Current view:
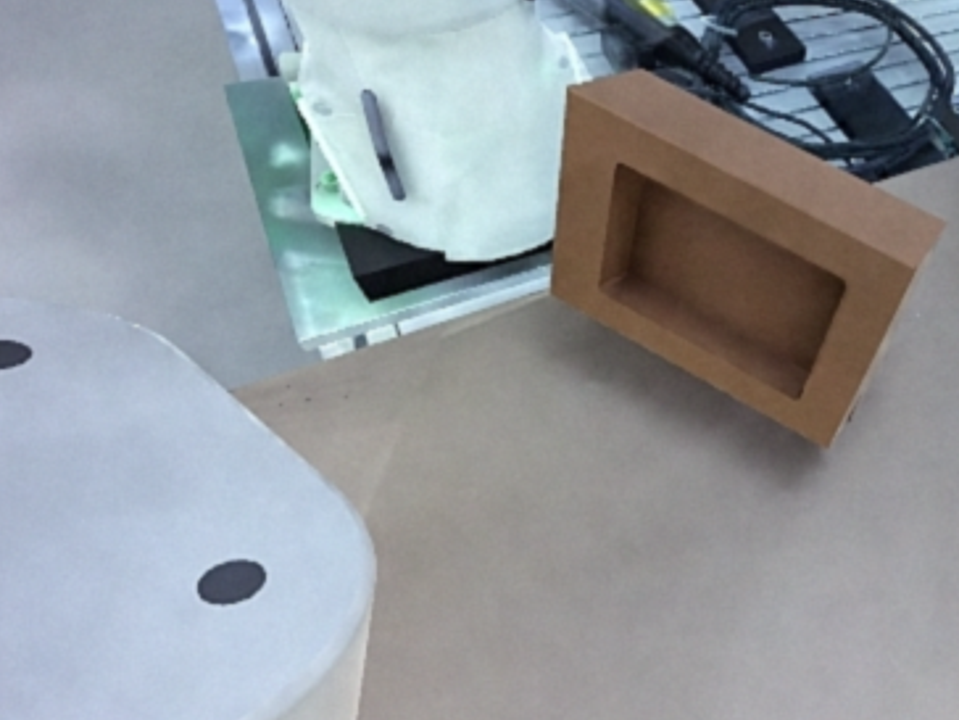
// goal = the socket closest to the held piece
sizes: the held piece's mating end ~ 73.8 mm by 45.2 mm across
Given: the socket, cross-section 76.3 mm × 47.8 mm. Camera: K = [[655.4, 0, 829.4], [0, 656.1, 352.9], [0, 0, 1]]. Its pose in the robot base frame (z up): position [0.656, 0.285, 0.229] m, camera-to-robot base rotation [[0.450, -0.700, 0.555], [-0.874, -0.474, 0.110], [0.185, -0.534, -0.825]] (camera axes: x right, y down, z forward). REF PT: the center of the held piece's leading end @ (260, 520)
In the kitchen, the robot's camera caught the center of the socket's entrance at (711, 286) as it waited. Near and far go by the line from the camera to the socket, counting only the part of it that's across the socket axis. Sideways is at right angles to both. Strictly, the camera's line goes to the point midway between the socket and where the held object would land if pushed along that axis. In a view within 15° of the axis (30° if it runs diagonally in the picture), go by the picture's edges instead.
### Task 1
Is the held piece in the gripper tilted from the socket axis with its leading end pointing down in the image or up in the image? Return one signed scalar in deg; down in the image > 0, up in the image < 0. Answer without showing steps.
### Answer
10

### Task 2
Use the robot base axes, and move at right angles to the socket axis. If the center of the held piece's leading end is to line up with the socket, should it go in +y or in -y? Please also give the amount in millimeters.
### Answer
10.9 mm -y

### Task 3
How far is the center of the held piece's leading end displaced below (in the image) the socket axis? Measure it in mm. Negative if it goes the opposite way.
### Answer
-14.8

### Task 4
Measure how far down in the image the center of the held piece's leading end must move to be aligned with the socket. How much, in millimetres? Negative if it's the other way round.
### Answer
14.8

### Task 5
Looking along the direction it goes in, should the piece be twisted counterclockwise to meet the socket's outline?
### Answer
Yes.

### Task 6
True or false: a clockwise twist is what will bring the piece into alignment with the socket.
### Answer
False

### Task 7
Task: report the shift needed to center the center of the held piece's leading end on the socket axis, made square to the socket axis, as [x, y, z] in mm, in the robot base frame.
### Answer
[-3.4, -10.9, -9.8]

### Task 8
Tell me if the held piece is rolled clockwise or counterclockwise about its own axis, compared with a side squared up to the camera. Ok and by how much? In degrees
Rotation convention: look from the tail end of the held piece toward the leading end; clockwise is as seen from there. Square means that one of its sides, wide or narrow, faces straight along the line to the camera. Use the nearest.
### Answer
36° counterclockwise

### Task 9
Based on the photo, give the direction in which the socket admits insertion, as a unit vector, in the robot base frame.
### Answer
[0.94, 0.00, -0.33]

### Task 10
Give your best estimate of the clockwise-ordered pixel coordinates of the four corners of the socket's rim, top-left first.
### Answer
(616, 159), (848, 281), (797, 402), (597, 291)

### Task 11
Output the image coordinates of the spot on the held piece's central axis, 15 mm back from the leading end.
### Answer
(127, 581)

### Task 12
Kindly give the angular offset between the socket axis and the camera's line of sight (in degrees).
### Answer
40

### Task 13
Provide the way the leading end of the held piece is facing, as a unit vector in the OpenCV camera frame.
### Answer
[0.41, -0.31, 0.86]

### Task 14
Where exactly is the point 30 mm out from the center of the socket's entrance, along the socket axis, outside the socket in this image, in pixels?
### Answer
(654, 332)

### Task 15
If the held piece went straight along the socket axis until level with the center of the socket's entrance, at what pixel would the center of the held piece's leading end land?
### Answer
(687, 241)

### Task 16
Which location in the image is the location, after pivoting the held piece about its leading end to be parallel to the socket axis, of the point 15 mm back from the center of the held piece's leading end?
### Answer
(140, 598)
